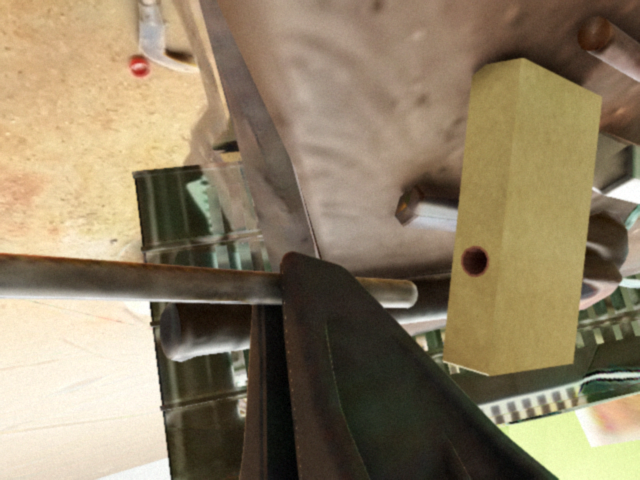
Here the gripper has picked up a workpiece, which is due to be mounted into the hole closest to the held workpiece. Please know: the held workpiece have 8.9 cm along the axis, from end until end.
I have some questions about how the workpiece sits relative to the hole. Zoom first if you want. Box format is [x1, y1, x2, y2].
[310, 200, 520, 410]
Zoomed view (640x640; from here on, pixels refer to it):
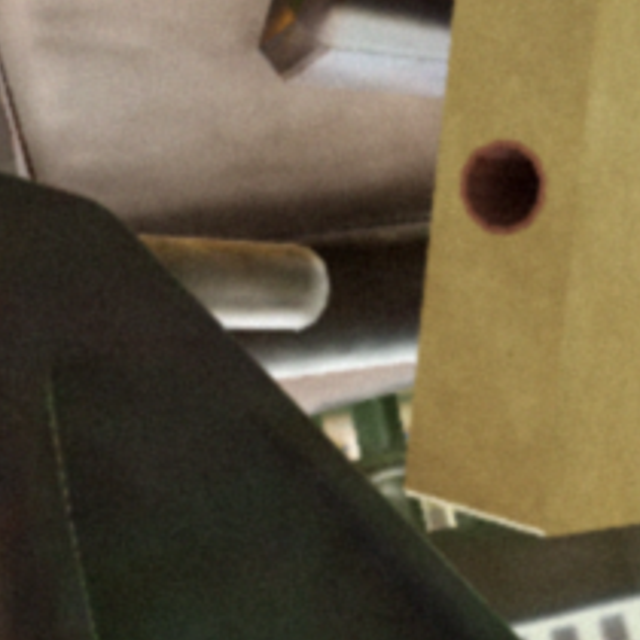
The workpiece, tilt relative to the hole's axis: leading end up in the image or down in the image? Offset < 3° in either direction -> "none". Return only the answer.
none
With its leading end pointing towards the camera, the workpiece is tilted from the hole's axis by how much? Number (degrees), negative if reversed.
1
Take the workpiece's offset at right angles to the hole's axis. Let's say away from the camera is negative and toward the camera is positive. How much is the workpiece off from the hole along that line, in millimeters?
+3.4 mm
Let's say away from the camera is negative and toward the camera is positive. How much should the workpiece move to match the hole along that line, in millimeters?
-3.4 mm
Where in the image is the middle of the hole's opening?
(502, 185)
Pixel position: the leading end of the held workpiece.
(295, 287)
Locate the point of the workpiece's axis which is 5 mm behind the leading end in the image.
(241, 284)
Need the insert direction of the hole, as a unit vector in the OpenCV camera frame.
[0.77, 0.06, 0.64]
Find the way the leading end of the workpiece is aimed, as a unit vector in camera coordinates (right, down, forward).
[0.78, 0.09, 0.62]
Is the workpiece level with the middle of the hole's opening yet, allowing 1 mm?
no
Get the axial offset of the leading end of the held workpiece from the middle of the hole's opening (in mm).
27.3 mm
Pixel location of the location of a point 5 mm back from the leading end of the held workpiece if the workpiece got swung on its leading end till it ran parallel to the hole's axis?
(242, 286)
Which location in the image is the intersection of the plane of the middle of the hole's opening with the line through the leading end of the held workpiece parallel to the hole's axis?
(539, 288)
